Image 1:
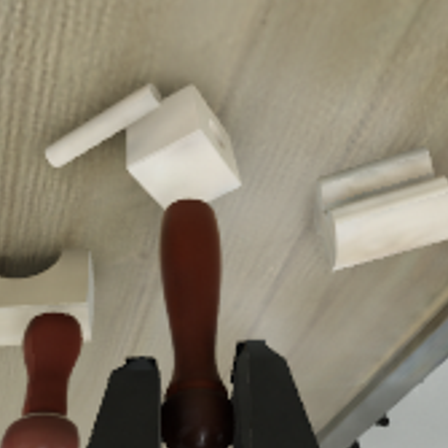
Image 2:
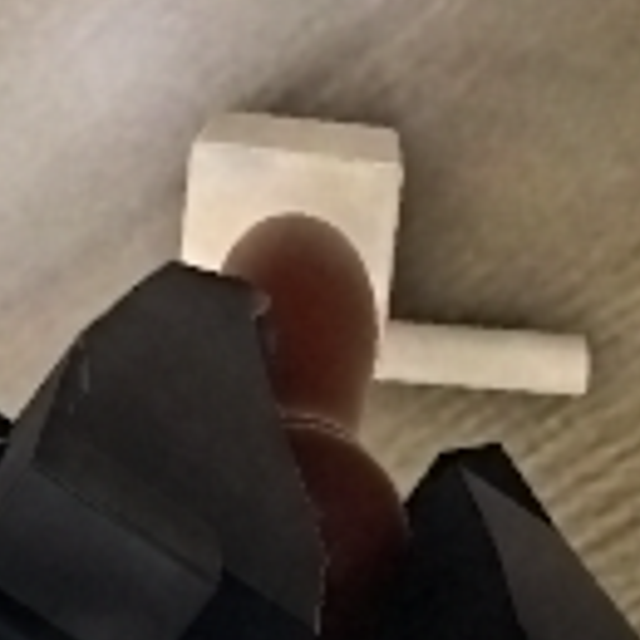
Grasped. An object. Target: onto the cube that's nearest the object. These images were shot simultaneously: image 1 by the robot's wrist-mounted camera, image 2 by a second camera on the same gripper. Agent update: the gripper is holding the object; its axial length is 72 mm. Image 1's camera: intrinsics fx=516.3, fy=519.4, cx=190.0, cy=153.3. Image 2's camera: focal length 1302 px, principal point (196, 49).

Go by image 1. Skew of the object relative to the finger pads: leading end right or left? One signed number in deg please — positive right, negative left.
-2
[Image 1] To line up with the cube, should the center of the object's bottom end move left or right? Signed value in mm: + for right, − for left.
0.6
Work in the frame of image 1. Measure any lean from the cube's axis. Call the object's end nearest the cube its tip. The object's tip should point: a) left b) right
a
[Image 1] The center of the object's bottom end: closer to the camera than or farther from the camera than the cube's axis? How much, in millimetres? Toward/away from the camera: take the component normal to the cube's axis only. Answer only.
farther, 3.1 mm
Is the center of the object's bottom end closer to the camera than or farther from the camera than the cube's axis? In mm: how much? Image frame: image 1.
farther, 3.1 mm
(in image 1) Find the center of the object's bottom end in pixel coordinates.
(188, 215)
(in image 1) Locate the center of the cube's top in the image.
(185, 178)
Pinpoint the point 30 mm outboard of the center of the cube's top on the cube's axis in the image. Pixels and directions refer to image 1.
(194, 248)
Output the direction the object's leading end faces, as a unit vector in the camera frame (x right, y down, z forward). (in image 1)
[-0.03, -0.66, 0.75]
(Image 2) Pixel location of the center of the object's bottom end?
(293, 278)
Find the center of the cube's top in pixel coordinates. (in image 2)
(284, 263)
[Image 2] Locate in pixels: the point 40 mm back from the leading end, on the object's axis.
(293, 414)
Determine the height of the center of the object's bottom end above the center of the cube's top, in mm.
14.0 mm
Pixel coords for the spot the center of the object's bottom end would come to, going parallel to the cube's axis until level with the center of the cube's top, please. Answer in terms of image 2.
(299, 246)
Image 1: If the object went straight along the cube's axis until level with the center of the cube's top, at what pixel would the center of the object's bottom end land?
(185, 185)
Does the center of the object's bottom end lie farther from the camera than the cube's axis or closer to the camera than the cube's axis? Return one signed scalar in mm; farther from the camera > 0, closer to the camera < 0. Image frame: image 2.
-2.8
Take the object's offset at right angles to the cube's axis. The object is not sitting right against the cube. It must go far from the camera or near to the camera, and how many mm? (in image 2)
Far from the camera, by 2.8 mm.
